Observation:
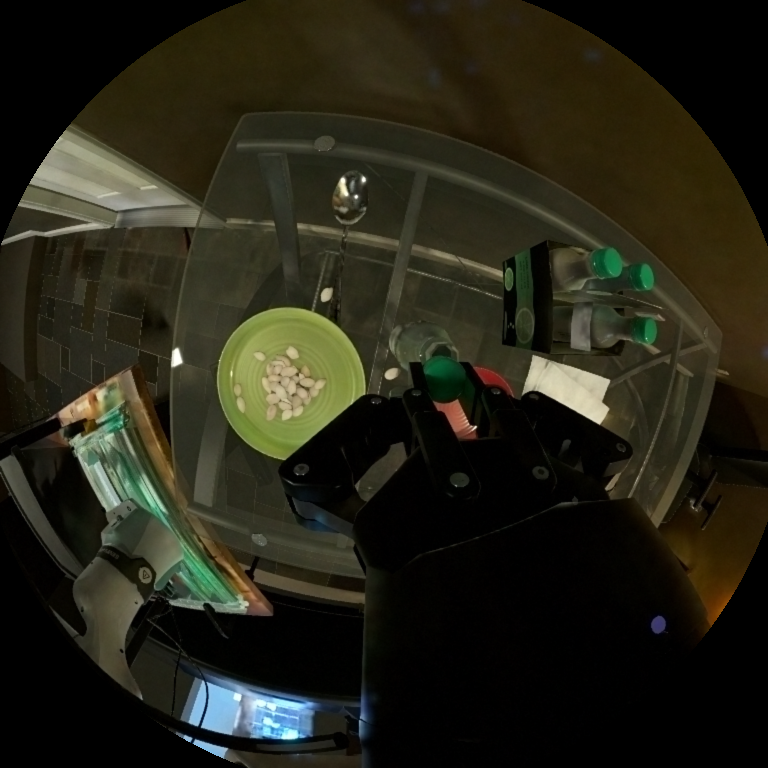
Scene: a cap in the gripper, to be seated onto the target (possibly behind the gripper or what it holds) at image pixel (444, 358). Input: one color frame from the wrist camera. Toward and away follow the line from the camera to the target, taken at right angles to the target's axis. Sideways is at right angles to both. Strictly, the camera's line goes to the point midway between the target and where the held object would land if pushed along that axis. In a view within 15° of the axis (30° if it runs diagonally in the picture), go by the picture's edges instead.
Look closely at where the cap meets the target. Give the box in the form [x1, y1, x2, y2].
[380, 340, 490, 450]
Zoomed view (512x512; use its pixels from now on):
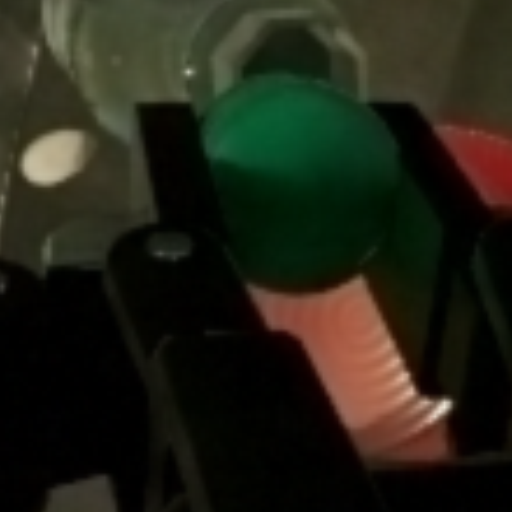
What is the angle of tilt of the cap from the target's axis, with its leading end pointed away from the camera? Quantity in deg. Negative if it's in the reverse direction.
4
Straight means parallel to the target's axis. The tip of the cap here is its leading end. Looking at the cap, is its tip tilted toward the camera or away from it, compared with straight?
away
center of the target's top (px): (300, 87)
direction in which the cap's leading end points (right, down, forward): [0.01, -0.18, 0.98]
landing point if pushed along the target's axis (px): (260, 157)
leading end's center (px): (278, 171)
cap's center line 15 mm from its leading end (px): (301, 191)
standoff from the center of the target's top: 10 mm
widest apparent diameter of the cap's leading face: 199 px
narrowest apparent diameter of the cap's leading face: 192 px
